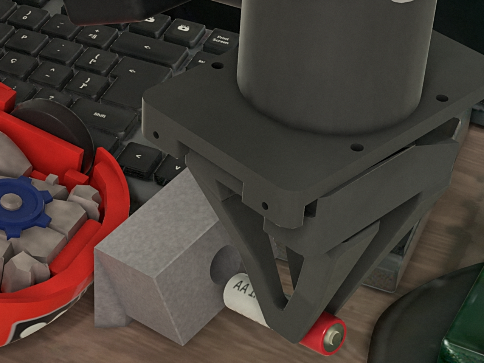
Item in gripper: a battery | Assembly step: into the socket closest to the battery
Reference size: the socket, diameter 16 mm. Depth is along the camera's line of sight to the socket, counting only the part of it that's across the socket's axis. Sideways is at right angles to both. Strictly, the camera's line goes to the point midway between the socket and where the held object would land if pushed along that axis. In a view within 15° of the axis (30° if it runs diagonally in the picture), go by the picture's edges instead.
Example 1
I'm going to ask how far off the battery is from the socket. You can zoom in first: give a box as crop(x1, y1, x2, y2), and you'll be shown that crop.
crop(180, 143, 400, 363)
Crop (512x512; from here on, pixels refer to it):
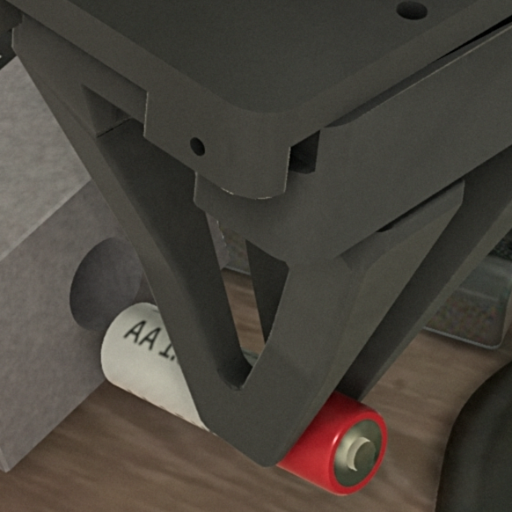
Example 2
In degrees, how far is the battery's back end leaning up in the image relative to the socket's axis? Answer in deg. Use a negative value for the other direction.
0.5
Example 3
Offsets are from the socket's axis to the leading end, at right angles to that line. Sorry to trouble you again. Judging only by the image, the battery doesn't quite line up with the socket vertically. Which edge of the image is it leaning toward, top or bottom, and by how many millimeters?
Bottom, 6.8 mm
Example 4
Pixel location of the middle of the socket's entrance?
[106, 283]
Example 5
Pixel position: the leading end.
[130, 342]
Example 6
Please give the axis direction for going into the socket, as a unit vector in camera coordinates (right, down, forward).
[-0.69, -0.29, 0.66]
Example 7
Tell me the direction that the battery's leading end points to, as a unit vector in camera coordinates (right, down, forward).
[-0.70, -0.28, 0.66]
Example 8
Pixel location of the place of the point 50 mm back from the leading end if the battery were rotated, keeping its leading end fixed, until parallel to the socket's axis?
[363, 459]
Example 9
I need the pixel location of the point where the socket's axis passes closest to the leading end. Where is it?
[142, 301]
